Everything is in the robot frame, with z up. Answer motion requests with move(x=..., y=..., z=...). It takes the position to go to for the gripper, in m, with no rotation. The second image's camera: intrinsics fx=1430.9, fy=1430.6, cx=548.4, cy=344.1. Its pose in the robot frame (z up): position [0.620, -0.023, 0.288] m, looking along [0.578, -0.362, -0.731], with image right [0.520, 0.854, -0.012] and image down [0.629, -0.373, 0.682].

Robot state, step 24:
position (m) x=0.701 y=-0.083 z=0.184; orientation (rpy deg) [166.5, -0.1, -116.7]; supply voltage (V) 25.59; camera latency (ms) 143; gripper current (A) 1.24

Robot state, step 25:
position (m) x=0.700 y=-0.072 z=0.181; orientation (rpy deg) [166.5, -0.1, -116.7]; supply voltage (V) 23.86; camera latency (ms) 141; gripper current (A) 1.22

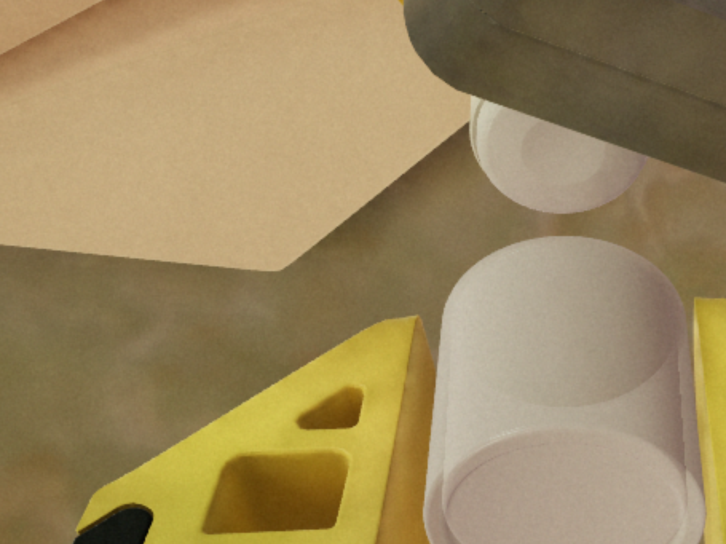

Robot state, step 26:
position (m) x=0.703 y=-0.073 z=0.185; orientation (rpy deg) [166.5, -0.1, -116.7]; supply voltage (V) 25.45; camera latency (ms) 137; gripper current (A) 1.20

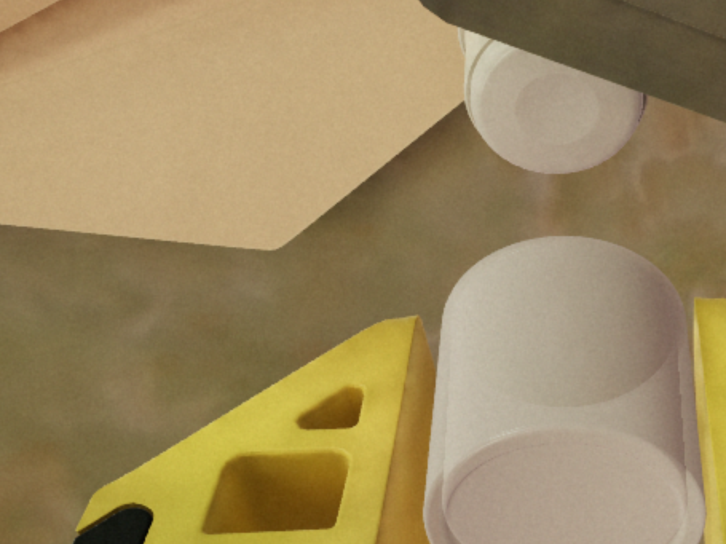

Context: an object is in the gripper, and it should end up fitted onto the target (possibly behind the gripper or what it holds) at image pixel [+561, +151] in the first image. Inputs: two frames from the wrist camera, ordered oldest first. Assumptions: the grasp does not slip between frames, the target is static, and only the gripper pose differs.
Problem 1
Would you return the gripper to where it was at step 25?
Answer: move(x=0.700, y=-0.072, z=0.181)
